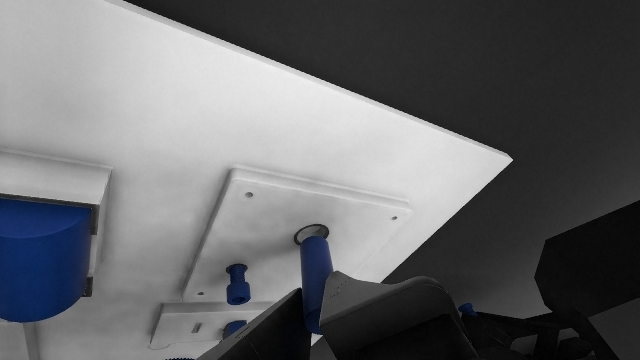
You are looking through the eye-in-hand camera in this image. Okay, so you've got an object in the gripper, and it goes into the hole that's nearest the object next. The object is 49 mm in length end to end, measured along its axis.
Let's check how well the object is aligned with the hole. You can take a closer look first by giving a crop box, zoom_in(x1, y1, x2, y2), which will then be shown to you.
zoom_in(240, 190, 380, 330)
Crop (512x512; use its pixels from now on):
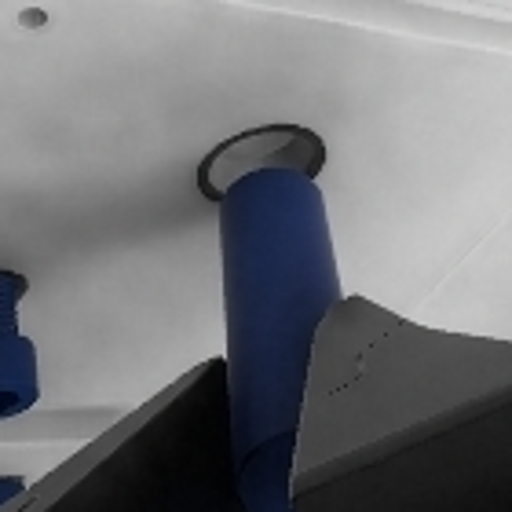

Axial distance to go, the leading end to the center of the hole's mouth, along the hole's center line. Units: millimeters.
7.9 mm

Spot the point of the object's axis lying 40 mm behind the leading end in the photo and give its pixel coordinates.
(298, 418)

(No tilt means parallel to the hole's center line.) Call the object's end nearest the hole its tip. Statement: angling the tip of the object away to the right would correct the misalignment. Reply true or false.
false

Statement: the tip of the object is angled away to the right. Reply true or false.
true

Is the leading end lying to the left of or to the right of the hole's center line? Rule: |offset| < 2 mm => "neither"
neither

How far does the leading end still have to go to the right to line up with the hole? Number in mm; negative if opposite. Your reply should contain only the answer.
0.3

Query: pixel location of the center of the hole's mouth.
(262, 166)

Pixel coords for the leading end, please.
(271, 208)

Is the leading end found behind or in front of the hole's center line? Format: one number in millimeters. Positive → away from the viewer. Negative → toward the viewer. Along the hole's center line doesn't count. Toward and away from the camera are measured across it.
-0.2

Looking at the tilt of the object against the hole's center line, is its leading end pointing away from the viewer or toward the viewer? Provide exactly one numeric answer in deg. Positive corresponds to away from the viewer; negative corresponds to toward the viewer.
20.8

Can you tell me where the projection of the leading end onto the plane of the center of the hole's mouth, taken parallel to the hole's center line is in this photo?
(260, 166)

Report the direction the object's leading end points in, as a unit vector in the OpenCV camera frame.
[-0.10, -0.42, 0.90]
